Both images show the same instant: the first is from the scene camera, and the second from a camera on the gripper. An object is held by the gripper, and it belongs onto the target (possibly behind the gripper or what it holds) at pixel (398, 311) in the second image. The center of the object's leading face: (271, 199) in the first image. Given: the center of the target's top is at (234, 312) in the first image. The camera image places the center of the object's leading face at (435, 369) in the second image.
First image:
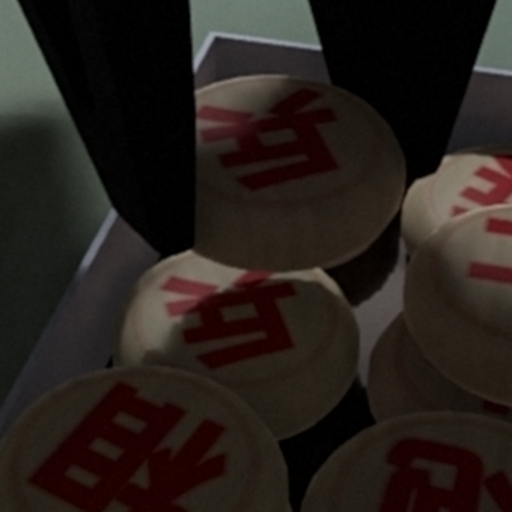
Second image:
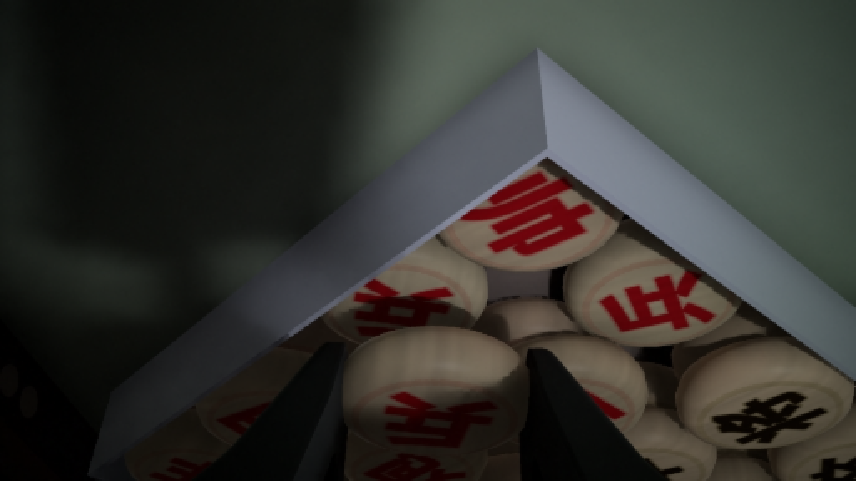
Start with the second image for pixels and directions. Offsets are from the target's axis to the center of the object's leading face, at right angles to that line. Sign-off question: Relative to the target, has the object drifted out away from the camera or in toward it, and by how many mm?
In toward the camera, 2.6 mm
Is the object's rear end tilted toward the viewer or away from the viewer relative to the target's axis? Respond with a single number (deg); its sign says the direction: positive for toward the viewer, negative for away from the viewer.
-1.2
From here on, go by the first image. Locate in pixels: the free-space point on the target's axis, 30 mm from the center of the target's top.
(232, 74)
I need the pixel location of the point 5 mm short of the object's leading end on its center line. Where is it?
(272, 161)
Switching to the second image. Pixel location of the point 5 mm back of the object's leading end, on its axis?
(434, 401)
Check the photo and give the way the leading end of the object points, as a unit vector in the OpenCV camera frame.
[0.02, -0.78, 0.63]
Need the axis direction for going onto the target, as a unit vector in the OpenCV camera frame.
[0.02, -0.76, 0.64]
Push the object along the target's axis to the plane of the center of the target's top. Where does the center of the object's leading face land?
(436, 301)
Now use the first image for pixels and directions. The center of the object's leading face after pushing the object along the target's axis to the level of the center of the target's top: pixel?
(270, 282)
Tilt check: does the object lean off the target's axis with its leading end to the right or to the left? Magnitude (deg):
0.2 deg left
